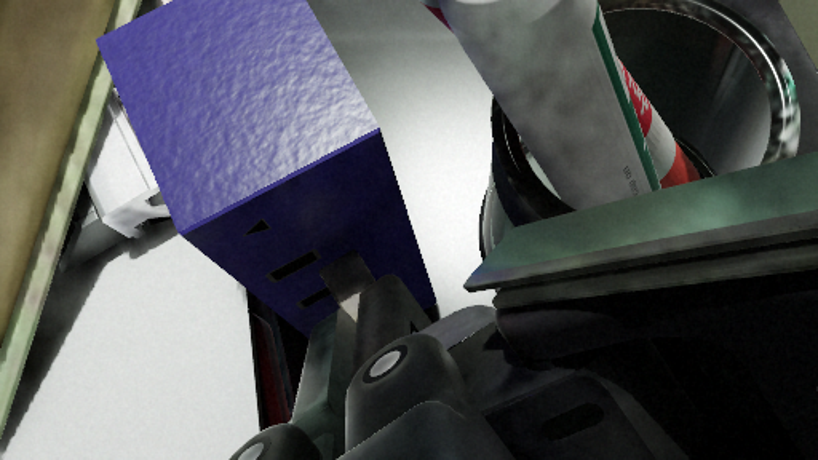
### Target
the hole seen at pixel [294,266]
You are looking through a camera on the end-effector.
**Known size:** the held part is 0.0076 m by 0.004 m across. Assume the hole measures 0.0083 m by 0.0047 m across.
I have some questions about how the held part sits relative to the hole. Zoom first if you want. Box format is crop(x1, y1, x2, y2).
crop(220, 150, 420, 350)
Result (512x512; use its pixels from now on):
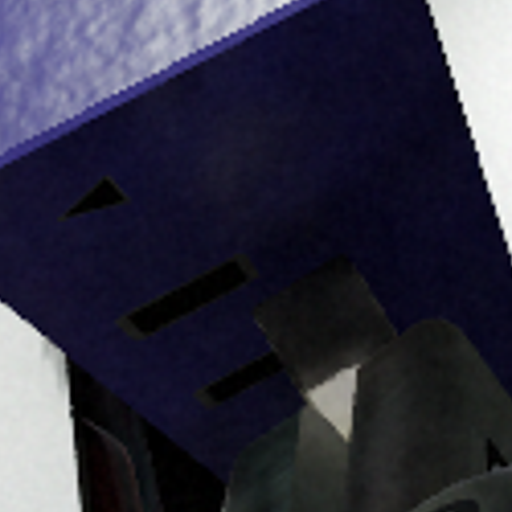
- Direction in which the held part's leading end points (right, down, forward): [-0.53, -0.82, 0.20]
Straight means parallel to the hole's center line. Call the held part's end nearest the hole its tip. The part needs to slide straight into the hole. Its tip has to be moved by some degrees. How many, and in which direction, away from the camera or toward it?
8 degrees, away from the camera.
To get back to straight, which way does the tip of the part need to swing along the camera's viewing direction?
Away from the camera
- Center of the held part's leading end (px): [300, 283]
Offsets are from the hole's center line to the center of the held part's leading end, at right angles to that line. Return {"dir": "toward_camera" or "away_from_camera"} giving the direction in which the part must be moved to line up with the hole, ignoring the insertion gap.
{"dir": "away_from_camera"}
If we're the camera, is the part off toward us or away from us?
toward us
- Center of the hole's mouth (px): [188, 298]
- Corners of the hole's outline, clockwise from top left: [125, 317], [234, 259], [250, 279], [145, 335]
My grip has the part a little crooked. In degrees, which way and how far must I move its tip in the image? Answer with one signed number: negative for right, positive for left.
-5°
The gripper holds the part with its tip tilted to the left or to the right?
The tip is tilted to the left.
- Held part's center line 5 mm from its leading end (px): [337, 344]
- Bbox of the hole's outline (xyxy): [125, 259, 250, 335]
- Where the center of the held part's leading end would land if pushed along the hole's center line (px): [280, 244]
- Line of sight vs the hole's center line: 68 deg
